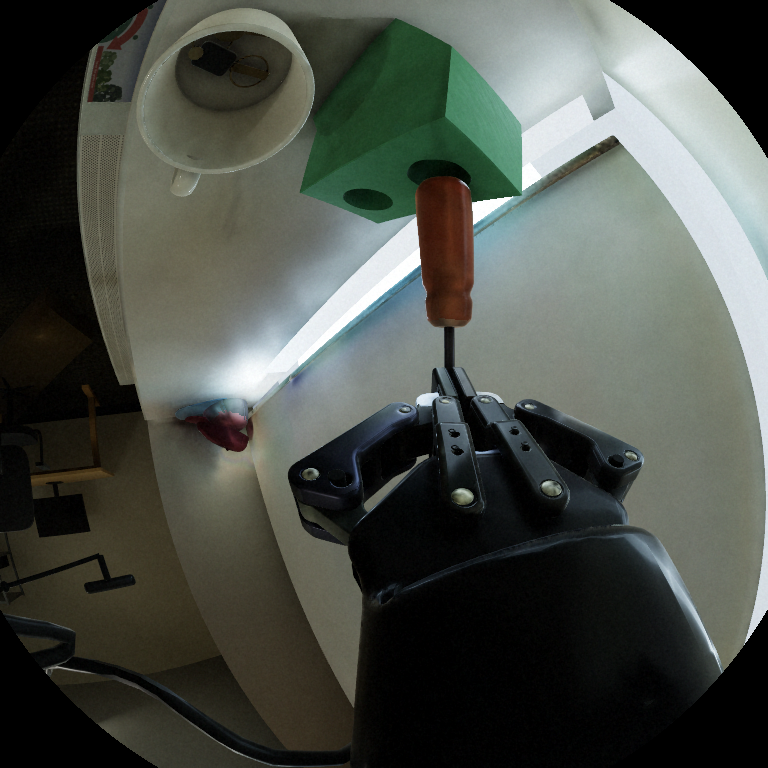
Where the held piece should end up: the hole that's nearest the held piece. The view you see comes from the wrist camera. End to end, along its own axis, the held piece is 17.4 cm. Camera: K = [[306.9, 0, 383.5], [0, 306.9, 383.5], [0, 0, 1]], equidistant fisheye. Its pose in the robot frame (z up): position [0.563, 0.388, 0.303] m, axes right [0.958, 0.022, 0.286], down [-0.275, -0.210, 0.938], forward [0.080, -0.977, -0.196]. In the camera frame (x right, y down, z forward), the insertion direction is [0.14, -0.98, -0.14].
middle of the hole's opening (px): [438, 176]
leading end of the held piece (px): [442, 187]
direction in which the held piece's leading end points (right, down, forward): [-0.01, -0.99, -0.11]
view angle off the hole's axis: 58°
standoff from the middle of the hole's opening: 4 mm
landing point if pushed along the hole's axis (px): [443, 181]

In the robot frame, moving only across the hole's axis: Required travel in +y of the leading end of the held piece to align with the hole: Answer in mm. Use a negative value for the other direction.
5

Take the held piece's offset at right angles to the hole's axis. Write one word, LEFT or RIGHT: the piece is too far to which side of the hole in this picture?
RIGHT

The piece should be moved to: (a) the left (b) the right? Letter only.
a

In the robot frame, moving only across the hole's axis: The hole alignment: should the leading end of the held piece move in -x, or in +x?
-x

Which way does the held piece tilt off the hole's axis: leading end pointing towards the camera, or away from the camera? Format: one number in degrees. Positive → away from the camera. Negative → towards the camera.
1

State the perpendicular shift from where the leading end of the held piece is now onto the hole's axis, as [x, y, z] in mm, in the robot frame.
[-3.8, 5.0, 0.3]

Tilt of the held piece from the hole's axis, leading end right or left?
left

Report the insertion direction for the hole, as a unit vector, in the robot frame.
[0.40, 0.34, -0.85]

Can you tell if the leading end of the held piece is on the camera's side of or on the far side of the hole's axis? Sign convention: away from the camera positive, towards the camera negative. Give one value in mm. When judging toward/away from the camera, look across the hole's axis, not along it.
6
